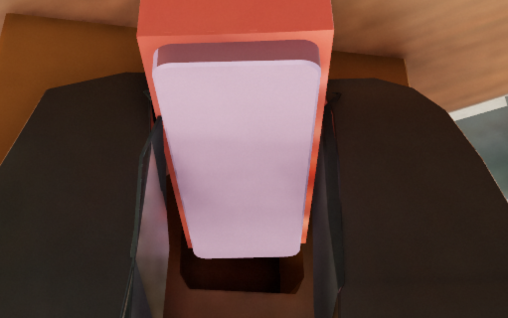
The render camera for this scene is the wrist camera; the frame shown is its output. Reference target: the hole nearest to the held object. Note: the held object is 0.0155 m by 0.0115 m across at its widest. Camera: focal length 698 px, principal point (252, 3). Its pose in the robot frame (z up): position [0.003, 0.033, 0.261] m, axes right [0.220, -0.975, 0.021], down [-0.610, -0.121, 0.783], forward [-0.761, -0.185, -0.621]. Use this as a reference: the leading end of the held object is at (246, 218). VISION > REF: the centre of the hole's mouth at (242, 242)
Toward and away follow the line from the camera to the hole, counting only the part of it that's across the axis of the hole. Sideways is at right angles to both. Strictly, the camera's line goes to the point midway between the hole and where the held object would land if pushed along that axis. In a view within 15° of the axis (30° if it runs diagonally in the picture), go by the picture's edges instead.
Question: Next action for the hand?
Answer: Tilt the held object's back end 11 degrees right and 7 degrees to the far side, pivoting on its leading end. Move the held object 1.2 mm right and 1.9 mm to the near side. Then push it straight in.
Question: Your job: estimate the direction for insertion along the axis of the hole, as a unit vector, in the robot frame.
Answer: [-1.00, 0.00, 0.00]
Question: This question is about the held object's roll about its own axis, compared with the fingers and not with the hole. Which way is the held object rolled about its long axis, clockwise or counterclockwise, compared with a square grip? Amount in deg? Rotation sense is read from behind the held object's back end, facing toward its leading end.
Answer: Counterclockwise, 1 degree
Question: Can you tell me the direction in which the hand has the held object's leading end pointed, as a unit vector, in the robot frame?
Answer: [-0.97, -0.23, -0.01]
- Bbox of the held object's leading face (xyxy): [188, 176, 305, 262]
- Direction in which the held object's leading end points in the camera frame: [0.01, 0.62, 0.79]
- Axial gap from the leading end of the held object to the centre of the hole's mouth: 3.1 mm
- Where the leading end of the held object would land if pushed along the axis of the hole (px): (241, 226)
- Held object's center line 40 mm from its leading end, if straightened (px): (340, 53)
